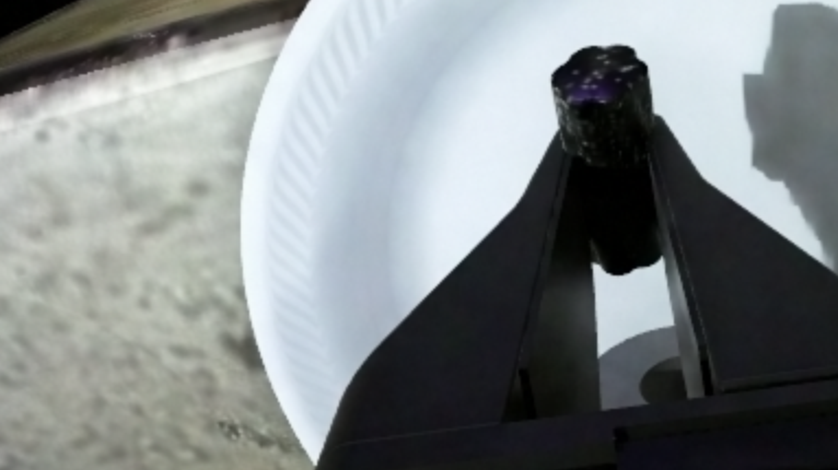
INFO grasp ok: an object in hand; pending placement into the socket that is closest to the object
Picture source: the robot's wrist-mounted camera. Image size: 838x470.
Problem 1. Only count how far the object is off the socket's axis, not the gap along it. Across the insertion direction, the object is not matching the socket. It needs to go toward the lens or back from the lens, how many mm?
Back from the lens, 3 mm.
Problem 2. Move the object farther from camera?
Yes
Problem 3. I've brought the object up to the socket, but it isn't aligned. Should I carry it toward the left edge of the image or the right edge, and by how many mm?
The right edge, 6 mm
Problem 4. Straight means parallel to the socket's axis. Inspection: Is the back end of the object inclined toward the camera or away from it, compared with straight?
The back end is inclined 18° toward the camera.
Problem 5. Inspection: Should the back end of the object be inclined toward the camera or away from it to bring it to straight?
The back end should be inclined 18° away from the camera.
